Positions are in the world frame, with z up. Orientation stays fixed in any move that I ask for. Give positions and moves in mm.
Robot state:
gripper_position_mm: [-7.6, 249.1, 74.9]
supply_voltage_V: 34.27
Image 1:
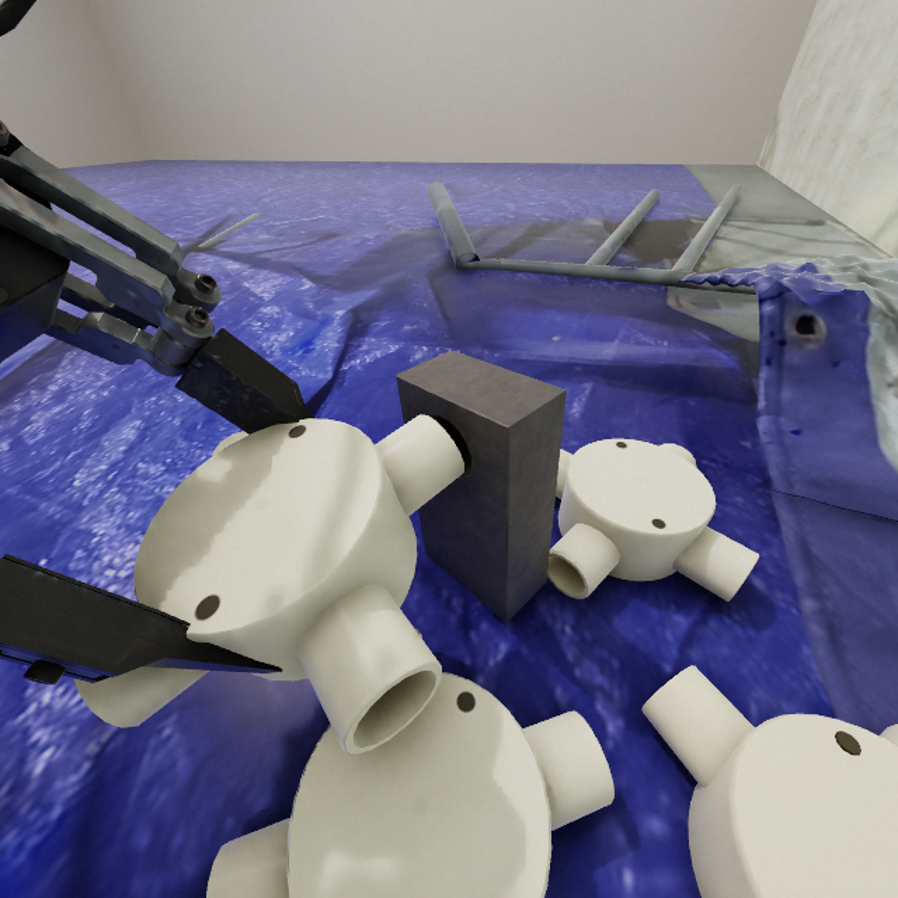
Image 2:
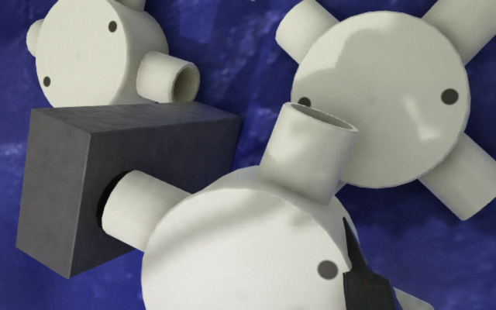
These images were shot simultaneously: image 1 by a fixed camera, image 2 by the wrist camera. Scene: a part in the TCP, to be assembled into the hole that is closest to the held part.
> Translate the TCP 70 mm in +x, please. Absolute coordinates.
[62.4, 249.1, 74.9]
